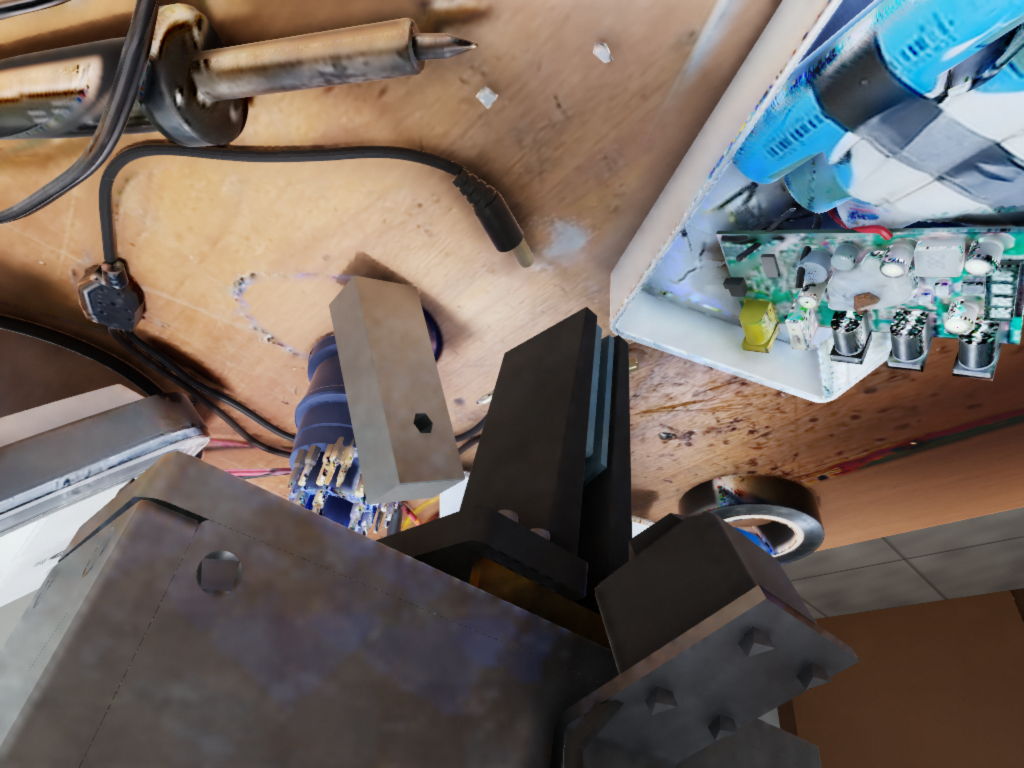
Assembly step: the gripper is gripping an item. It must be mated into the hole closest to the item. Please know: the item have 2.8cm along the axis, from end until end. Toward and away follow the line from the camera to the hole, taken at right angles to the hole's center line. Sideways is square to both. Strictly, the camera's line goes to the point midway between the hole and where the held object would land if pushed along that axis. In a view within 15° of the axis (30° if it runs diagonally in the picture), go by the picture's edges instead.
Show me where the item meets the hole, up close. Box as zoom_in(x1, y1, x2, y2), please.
zoom_in(390, 350, 520, 480)
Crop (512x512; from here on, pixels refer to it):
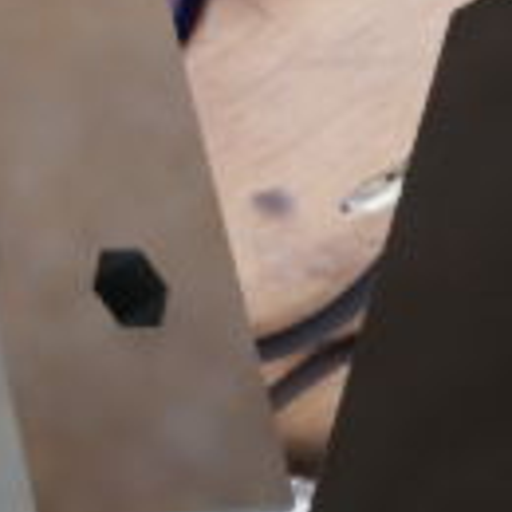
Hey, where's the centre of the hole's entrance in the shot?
[131, 288]
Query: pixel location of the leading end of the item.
[342, 210]
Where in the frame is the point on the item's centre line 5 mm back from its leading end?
[385, 188]
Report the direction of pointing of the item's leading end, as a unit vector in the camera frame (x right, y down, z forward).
[-0.68, 0.35, 0.64]
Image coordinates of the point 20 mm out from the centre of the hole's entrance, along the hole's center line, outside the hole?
[271, 186]
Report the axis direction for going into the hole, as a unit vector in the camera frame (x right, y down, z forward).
[-0.63, 0.43, 0.65]
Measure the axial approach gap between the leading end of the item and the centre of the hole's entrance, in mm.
21.4
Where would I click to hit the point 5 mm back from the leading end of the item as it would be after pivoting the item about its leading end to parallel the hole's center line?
[381, 183]
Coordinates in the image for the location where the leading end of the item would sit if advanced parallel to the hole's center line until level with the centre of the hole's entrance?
[190, 316]
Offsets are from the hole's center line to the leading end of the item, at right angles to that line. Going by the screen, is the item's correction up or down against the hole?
The correction is up on the screen.
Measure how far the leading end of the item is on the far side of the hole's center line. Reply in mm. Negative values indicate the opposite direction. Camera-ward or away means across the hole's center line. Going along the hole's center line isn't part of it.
+3.5
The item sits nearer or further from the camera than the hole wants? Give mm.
Further, 3.5 mm.
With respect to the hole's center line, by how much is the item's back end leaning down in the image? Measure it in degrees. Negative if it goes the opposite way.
+5
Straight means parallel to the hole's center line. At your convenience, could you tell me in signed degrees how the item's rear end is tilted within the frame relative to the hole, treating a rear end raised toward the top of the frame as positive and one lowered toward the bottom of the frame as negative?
-5°
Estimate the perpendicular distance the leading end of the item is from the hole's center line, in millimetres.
5.8
